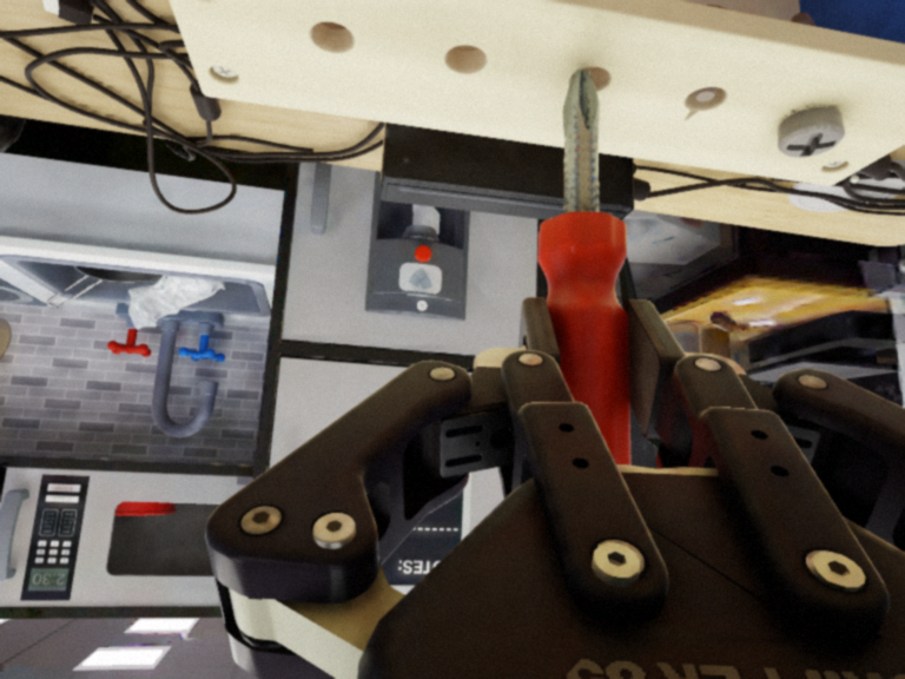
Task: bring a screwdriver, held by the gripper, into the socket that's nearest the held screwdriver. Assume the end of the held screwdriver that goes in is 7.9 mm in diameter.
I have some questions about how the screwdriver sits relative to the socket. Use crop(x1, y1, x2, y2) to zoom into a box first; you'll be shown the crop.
crop(510, 0, 670, 160)
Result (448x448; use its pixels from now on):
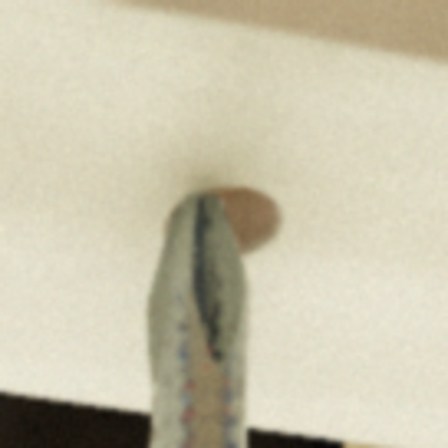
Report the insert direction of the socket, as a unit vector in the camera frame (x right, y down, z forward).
[0.05, -0.98, 0.22]
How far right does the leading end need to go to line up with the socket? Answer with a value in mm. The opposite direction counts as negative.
2.7
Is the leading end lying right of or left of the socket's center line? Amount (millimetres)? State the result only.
left, 2.7 mm
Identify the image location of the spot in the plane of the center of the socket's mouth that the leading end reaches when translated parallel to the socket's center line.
[198, 193]
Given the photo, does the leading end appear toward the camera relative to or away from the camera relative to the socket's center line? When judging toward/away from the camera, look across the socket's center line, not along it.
toward
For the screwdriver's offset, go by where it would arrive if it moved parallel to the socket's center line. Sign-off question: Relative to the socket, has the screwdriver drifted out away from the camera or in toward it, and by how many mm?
In toward the camera, 6.0 mm
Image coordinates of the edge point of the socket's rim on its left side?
[168, 230]
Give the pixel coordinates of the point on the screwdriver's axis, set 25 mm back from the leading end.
[198, 405]
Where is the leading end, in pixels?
[198, 202]
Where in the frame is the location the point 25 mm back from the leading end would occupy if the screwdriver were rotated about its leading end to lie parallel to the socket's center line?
[198, 407]
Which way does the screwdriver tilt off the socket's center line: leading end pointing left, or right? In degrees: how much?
0 degrees
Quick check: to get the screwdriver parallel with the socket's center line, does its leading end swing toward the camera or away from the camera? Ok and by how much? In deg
toward, 1 degree
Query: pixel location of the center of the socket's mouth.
[222, 225]
